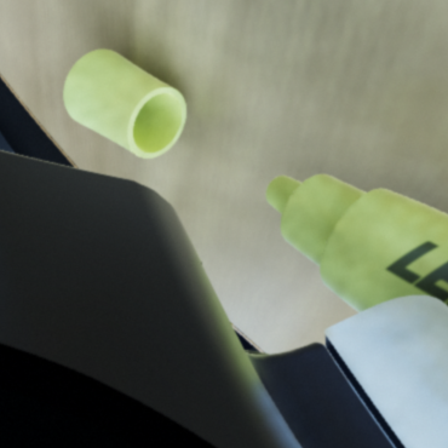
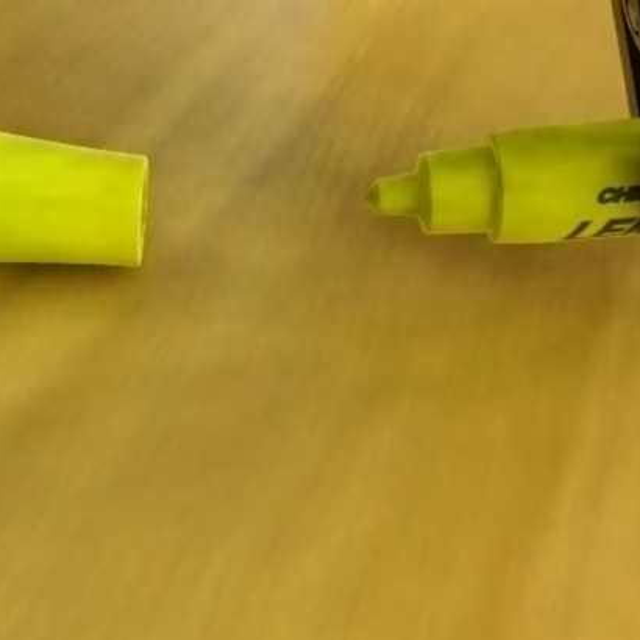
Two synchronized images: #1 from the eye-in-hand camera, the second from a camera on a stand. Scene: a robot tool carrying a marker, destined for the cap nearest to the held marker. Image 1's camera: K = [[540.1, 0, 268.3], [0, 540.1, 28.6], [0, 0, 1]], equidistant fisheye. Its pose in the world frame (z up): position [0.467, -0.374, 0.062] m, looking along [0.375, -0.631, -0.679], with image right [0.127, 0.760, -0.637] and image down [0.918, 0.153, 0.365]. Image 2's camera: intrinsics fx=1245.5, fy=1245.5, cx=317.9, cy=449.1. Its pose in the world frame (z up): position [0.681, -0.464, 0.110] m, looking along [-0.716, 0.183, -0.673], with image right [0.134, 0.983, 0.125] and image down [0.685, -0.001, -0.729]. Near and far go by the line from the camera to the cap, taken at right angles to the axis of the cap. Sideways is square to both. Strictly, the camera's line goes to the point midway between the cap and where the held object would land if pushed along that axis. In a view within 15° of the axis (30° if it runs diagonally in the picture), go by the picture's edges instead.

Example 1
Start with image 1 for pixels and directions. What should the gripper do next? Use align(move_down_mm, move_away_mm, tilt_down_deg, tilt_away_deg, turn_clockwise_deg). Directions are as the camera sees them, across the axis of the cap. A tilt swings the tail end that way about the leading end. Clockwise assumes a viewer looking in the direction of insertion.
align(0.0, 5.4, -4, 9, 0)
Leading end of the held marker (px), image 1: [269, 184]
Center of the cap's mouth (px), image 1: [158, 123]
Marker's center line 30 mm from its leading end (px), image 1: [421, 275]
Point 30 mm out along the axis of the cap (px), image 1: [272, 185]
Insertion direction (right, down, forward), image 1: [-0.77, -0.26, 0.58]
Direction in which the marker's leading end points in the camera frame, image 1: [-0.66, -0.23, 0.71]
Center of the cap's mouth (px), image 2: [143, 211]
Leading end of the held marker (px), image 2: [363, 198]
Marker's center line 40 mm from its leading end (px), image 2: [625, 177]
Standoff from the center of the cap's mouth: 32.3 mm
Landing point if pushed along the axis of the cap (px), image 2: [146, 176]
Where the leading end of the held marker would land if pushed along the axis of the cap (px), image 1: [142, 114]
